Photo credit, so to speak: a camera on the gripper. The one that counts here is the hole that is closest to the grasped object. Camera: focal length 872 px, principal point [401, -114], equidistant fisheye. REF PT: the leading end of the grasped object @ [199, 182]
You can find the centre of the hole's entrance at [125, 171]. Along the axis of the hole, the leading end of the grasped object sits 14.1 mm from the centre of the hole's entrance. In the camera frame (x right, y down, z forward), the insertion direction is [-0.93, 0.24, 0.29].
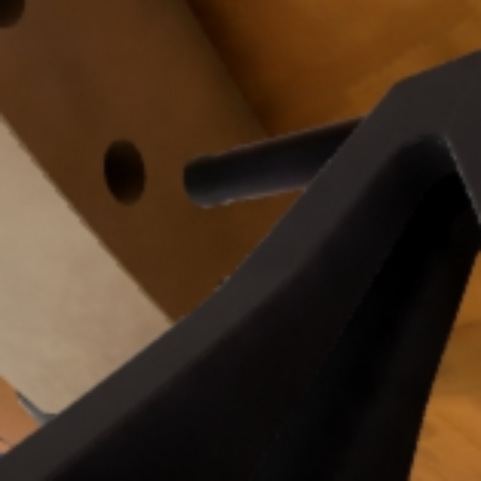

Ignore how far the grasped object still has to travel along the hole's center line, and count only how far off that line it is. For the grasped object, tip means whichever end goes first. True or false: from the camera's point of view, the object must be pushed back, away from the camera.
True
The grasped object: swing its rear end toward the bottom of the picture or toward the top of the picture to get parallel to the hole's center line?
Down
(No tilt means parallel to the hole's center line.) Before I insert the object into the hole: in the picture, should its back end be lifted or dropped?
Dropped
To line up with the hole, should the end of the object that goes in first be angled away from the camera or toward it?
toward
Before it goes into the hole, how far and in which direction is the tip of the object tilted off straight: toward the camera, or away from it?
11.6° away from the camera
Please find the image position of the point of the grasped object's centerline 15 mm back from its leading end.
[281, 164]
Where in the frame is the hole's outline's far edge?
[145, 170]
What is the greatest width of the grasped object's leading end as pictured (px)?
53
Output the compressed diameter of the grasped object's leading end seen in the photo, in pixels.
37
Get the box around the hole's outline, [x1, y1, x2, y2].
[104, 138, 145, 205]
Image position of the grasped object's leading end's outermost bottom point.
[204, 208]
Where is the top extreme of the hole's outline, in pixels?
[121, 138]
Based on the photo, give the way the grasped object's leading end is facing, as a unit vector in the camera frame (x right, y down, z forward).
[-0.82, 0.35, 0.44]
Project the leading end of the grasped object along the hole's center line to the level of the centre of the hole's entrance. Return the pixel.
[119, 189]
